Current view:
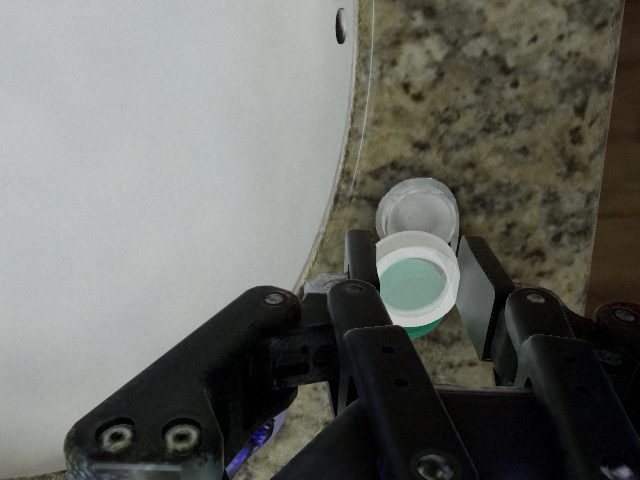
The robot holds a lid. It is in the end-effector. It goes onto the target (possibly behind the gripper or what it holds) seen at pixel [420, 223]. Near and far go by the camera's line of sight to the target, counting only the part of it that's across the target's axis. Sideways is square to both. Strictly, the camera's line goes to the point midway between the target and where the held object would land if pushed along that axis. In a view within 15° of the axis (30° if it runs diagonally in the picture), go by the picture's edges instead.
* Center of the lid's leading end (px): [408, 274]
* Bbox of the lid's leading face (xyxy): [359, 230, 458, 314]
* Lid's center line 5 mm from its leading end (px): [411, 282]
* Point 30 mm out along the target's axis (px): [444, 256]
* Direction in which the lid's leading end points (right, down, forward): [0.01, -0.46, 0.89]
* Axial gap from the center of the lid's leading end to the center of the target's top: 28.7 mm
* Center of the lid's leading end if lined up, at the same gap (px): [443, 255]
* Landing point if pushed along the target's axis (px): [391, 240]
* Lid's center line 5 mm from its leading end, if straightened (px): [412, 281]
